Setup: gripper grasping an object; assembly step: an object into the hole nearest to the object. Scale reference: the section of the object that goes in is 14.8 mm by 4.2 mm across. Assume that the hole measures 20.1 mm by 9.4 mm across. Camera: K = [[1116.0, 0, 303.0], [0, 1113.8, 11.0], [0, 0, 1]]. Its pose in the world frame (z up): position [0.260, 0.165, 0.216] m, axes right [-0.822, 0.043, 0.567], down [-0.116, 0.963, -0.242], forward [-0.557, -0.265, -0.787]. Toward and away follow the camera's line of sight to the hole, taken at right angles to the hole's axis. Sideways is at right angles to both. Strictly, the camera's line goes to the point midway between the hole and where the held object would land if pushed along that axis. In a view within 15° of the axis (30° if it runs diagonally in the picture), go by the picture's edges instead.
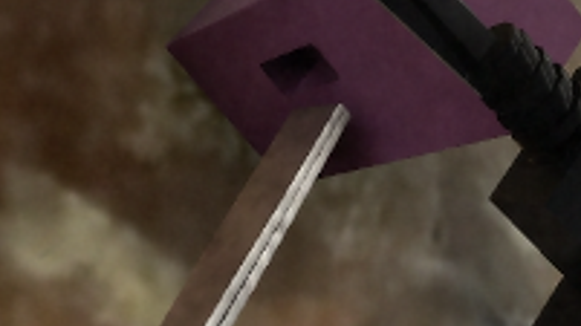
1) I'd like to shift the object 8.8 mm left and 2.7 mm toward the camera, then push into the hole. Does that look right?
Not yet. Tilt the object's rear end 7° left, pivoting on its leading end. Roll it 10° counterclockwise, as seen from its rear end. Then make that move, and slide it straight in.
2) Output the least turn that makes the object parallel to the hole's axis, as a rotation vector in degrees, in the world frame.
[-1, 1, -7]
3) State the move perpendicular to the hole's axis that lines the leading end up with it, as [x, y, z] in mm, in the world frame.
[6.6, -6.4, -0.2]
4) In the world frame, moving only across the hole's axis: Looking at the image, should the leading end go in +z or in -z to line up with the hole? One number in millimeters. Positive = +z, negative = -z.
-0.2
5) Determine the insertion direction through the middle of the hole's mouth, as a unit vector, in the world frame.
[-0.70, -0.72, 0.00]
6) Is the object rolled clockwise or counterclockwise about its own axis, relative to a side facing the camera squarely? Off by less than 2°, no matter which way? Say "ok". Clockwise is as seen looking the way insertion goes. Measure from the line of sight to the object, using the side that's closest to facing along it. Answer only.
clockwise
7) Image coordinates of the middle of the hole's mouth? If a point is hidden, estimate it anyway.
(298, 71)
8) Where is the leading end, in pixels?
(321, 111)
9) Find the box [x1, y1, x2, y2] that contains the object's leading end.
[291, 101, 353, 121]
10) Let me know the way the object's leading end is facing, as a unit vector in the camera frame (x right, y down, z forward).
[0.45, -0.69, 0.57]
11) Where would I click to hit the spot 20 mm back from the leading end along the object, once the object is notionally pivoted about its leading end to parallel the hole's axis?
(266, 179)
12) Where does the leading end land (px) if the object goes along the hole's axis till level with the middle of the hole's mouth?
(327, 104)
